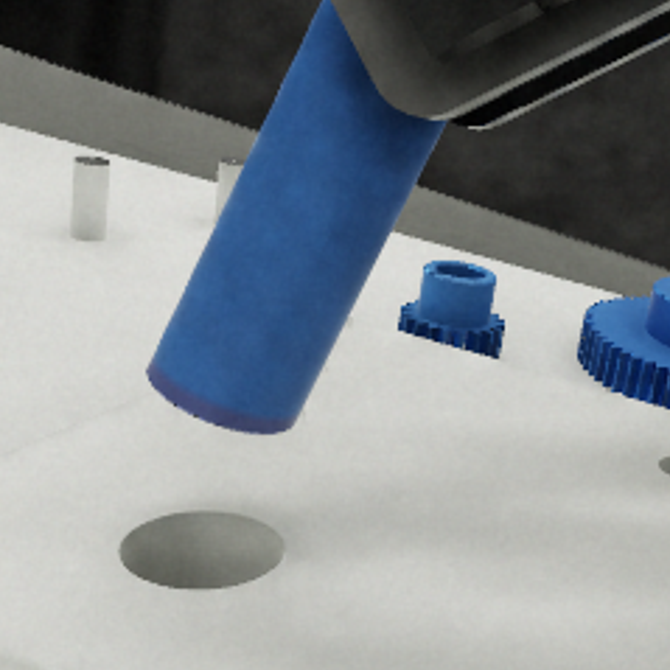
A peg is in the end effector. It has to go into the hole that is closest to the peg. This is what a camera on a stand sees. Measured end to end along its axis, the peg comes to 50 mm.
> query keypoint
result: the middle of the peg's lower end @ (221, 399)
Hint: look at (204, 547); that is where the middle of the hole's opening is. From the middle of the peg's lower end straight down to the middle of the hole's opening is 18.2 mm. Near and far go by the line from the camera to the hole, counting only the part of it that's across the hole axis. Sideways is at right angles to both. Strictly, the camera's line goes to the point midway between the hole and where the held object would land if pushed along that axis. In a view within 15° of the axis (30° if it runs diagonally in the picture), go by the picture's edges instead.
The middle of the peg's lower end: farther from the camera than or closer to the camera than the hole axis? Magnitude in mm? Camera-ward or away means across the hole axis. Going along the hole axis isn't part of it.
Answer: Farther, 0.1 mm
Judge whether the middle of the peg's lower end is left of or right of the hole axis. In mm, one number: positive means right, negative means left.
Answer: 0.3
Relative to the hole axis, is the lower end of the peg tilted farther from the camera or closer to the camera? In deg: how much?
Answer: Closer, 1°
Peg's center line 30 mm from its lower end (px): (342, 153)
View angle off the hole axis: 59°
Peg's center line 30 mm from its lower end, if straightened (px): (248, 126)
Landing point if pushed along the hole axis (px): (207, 546)
